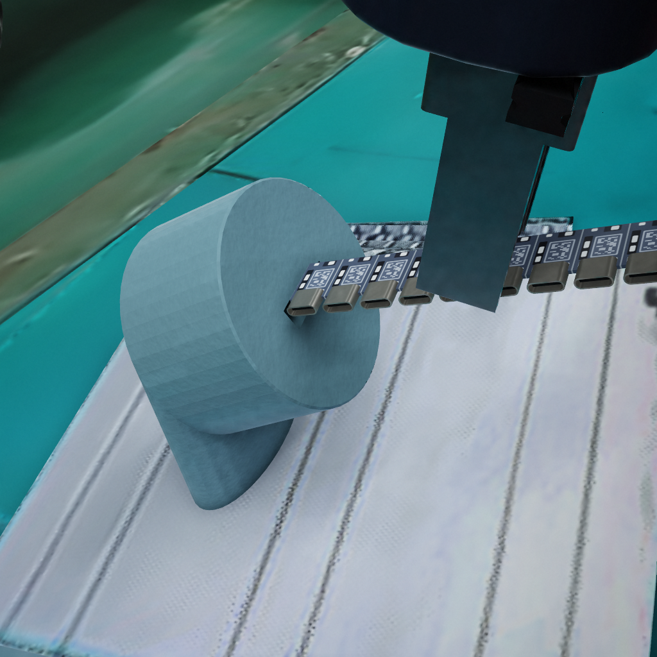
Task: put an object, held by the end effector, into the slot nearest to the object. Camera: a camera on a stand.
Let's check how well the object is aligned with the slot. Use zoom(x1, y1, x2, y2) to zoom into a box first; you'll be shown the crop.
zoom(260, 190, 510, 440)
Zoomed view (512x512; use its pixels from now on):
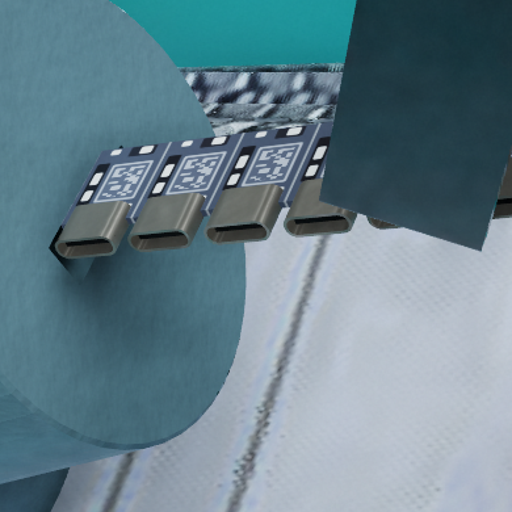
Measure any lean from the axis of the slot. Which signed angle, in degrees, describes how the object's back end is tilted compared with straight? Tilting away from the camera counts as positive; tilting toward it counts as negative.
+6°
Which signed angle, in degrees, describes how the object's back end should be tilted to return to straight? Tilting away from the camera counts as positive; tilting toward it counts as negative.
-6°
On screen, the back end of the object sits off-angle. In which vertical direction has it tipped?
Down
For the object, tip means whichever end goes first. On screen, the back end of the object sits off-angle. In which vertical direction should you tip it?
Up
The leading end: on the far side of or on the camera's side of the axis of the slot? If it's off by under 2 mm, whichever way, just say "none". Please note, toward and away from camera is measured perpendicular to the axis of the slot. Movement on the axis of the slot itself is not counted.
camera's side
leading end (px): (76, 201)
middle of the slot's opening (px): (95, 207)
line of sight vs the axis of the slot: 51 degrees
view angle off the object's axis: 58 degrees
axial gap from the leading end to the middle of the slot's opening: 1.9 mm
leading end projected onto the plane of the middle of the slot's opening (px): (65, 205)
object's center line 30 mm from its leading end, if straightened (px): (257, 137)
